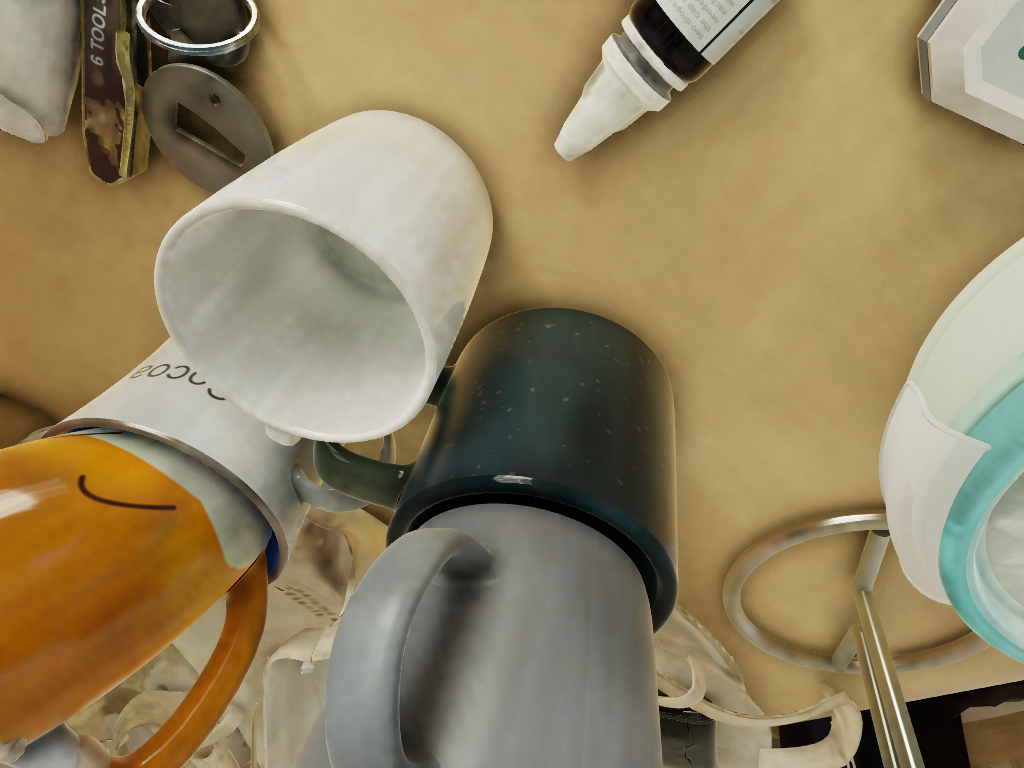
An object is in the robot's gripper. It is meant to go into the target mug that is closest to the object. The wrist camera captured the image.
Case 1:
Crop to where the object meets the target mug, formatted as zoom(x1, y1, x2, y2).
zoom(370, 248, 890, 768)
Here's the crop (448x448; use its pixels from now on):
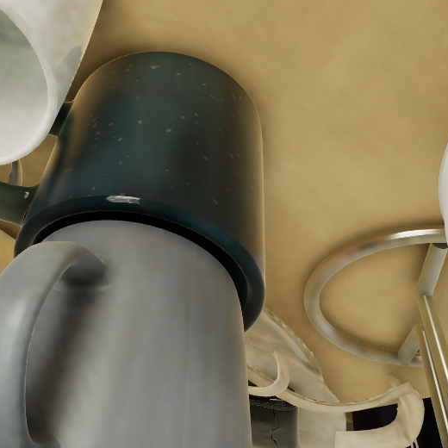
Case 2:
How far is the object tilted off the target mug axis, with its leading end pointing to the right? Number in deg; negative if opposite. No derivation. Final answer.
0
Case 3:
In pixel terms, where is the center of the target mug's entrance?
(133, 289)
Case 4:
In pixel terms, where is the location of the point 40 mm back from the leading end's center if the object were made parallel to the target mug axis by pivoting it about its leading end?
(108, 402)
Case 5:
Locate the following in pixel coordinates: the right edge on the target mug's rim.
(248, 315)
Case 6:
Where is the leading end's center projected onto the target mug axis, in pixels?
(132, 296)
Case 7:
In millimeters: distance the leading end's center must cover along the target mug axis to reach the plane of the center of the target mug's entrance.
2.7 mm
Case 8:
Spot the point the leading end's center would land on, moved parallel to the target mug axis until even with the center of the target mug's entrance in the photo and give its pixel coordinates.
(132, 281)
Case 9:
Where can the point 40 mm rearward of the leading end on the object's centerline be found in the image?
(108, 402)
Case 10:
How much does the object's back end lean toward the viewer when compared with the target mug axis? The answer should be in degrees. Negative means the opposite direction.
0
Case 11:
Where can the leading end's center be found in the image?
(131, 287)
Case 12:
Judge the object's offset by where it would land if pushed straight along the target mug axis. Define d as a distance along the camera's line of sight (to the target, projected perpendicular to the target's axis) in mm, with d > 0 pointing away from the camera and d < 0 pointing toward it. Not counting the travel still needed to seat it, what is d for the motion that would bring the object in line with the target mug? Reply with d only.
5.5
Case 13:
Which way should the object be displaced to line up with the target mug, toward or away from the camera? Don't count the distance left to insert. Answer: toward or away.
away
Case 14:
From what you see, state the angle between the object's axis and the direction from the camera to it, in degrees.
58°
